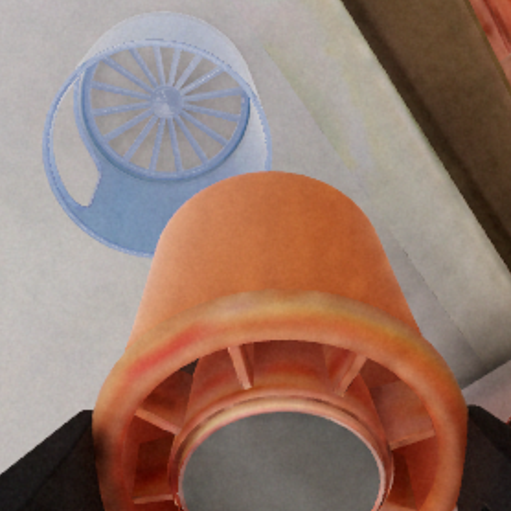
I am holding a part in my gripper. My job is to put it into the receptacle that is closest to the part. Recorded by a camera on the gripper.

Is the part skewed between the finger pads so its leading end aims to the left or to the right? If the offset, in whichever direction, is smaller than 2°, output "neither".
neither
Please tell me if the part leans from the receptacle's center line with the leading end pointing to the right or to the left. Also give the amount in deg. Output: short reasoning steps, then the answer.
Leading end at [268, 276]
50 mm back along its center line: [278, 443]
If it were straight, that would be at [297, 429]
The difference has a component of 18.2 px to the left
At about 6.48 px/mm, that's 18.2 / 6.48 = 2.8 mm
Its rear end leans asin(2.8 / 50) = 3° that way, so its leading end points to the right
Answer: right, 3°
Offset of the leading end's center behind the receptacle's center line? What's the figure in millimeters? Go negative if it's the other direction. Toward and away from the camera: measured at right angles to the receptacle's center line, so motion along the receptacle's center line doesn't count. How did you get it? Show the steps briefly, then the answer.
Leading end at [268, 276], receptacle at [158, 156]
Gap along the axis ≈ 34.4 mm
Pushed straight in, it lands at [256, 214]
Its miss has a component of 61.0 px away from the viewer
Scale that way ≈ 3.74 px/mm
Offset = 61.0 / 3.74 = 16.3 mm
Answer: +16.3
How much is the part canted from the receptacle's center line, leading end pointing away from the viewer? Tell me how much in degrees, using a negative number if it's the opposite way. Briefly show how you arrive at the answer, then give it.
If it were straight, the part would be seen about 28° from end-on
It's seen about 31° from end-on
Its rear end leans 31 - 28 = 3° away from the viewer, so its leading end points toward the viewer
Answer: -3
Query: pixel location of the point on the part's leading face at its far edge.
[268, 369]
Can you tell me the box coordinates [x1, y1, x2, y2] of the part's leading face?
[153, 170, 384, 368]
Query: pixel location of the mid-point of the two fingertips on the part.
[279, 440]
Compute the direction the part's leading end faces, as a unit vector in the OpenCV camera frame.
[-0.01, -0.47, 0.88]
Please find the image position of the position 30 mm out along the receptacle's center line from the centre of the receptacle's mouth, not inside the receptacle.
[151, 202]
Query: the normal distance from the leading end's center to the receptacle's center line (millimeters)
29.0 mm
